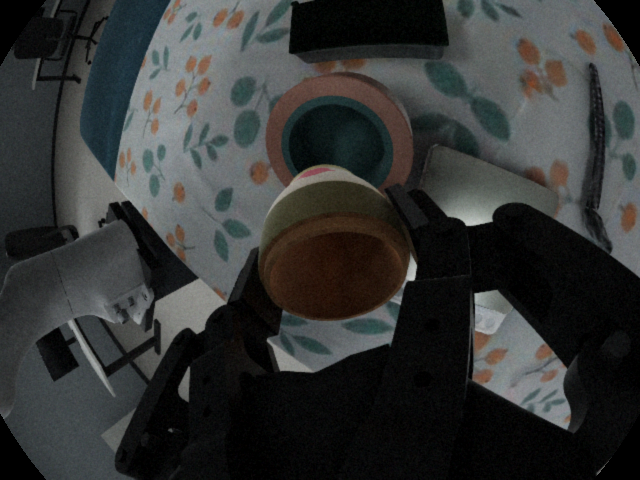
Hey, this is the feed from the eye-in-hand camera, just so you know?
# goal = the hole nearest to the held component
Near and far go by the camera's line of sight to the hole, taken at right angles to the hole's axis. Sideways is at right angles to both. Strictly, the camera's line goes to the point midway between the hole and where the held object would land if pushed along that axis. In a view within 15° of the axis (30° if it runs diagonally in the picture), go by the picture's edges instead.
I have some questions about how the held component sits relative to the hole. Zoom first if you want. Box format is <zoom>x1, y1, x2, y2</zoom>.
<zoom>170, 80, 490, 400</zoom>
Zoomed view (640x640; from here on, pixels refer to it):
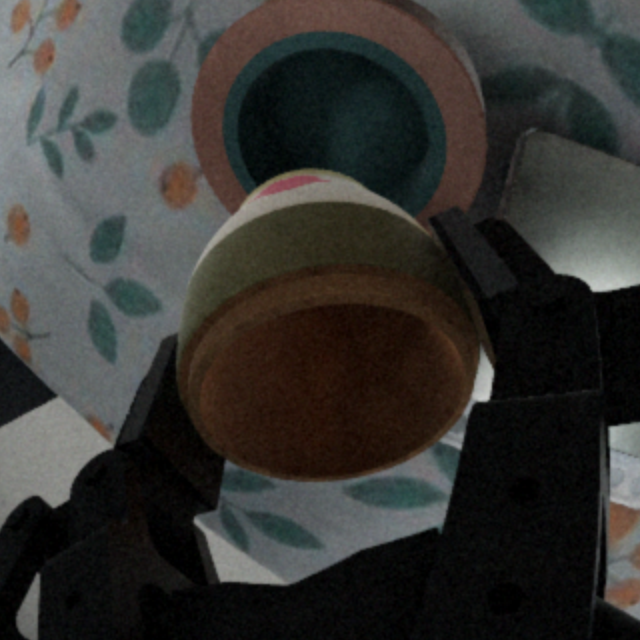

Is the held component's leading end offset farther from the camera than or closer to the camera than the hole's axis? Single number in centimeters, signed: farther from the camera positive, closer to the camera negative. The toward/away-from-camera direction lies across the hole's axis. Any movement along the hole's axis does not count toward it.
1.19

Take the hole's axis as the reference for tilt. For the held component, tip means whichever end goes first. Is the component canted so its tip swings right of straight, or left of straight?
Left

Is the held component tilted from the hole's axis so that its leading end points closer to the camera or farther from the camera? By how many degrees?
Farther, 10.5°

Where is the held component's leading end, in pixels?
(309, 238)

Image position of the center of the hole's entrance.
(329, 144)

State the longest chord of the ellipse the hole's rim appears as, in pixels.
197 px

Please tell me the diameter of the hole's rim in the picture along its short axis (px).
174 px

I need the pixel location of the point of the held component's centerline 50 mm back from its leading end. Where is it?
(331, 383)

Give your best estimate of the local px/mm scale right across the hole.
3.4

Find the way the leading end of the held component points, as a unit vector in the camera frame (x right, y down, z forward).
[-0.07, -0.65, 0.75]

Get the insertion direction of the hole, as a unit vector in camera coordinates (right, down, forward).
[0.28, -0.65, 0.70]

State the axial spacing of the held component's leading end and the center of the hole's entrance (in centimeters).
2.97 cm

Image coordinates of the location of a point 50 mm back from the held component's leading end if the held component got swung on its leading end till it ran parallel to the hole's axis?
(237, 381)

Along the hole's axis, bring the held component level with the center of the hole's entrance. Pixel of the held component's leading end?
(335, 187)
